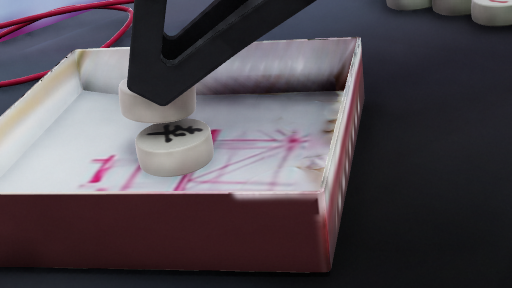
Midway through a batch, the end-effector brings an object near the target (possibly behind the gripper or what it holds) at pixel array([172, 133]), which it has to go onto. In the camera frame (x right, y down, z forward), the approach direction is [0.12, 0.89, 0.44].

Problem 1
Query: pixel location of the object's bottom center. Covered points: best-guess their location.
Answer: (158, 110)

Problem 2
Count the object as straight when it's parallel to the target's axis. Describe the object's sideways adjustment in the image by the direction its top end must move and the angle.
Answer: Left, 7°

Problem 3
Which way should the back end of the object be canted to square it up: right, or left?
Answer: It should be canted left.

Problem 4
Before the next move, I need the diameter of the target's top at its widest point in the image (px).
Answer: 76 px

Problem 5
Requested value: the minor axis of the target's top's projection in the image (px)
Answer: 31 px

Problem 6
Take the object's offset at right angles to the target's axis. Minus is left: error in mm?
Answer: -3.4 mm

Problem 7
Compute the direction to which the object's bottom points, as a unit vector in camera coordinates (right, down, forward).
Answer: [0.01, 0.92, 0.38]

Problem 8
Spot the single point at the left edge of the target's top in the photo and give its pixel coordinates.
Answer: (134, 139)

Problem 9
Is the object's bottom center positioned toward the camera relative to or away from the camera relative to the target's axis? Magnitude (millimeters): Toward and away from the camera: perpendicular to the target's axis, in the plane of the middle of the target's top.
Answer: Away, 7.8 mm

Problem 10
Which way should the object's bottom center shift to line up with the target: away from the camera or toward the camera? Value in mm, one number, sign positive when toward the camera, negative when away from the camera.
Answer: +7.8

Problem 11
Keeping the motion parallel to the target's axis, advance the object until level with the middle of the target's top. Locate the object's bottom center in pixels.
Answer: (161, 126)
